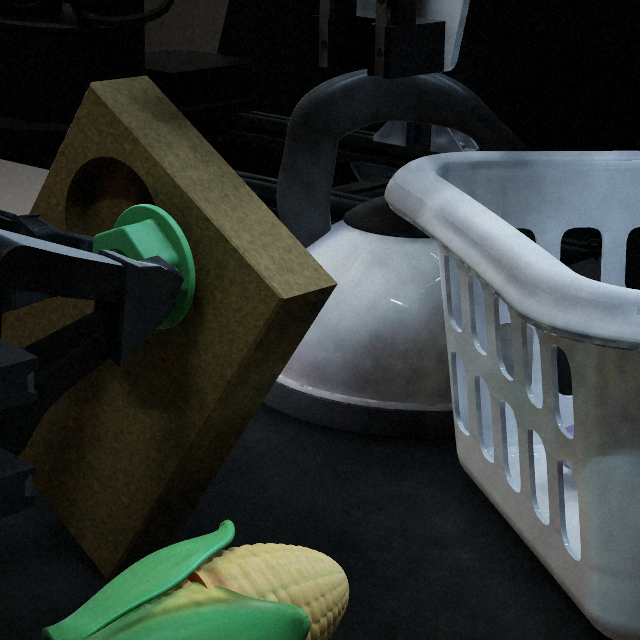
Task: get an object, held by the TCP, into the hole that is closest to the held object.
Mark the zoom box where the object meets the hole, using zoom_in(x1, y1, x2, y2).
zoom_in(0, 110, 390, 500)
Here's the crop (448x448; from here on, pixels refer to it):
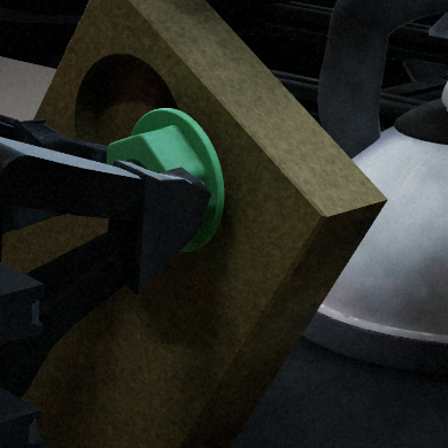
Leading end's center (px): (177, 179)
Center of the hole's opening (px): (127, 132)
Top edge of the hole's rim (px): (109, 54)
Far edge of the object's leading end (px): (134, 188)
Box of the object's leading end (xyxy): [132, 107, 225, 250]
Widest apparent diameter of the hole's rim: 159 px
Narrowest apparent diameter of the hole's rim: 106 px
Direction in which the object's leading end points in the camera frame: [0.70, -0.20, 0.68]
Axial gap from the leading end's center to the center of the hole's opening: 5 mm
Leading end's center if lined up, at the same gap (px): (114, 135)
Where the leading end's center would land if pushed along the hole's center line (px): (191, 176)
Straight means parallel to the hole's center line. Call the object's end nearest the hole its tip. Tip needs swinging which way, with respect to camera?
Away from the camera.
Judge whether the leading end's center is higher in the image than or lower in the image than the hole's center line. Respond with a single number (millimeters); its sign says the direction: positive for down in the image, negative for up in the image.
14
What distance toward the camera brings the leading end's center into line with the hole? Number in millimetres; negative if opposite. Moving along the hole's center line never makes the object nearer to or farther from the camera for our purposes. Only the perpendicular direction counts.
-19
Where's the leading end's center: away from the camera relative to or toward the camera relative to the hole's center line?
Toward
